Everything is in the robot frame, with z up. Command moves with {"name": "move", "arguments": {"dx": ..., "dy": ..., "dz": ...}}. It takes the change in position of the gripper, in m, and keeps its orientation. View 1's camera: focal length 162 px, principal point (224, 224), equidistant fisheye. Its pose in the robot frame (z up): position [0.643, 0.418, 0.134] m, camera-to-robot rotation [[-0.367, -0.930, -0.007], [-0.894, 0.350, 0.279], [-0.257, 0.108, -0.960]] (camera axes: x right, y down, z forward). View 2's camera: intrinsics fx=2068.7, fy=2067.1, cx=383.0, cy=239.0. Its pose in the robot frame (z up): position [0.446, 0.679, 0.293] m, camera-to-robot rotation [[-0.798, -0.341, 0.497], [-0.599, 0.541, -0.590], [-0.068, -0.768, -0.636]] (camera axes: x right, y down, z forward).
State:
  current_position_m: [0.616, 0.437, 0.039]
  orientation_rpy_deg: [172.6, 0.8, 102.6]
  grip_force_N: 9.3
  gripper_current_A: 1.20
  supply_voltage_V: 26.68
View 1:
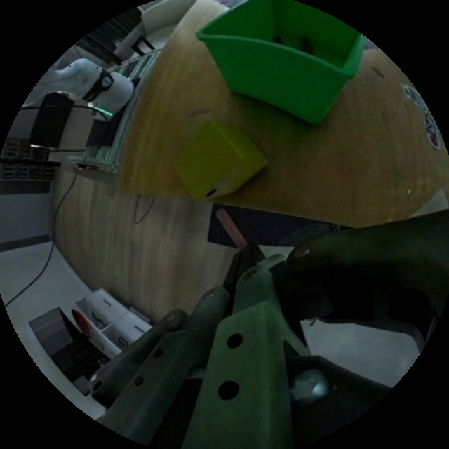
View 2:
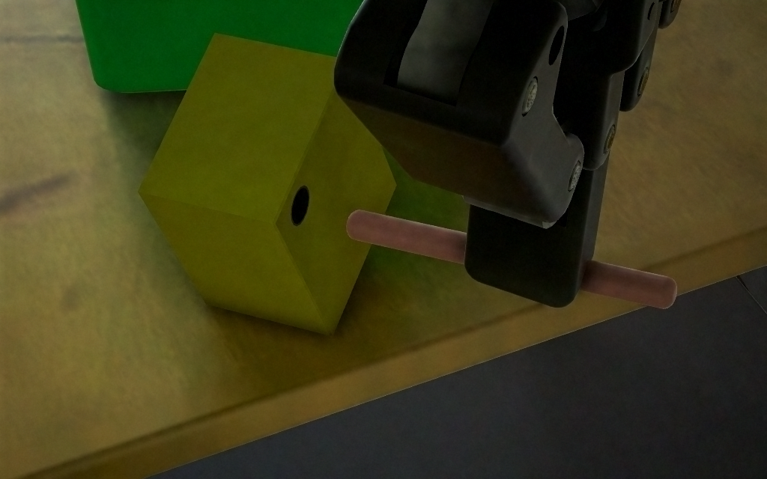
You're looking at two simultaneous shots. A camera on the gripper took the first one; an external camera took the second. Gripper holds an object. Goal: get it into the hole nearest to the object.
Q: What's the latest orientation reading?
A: [172.6, 0.8, 102.6]
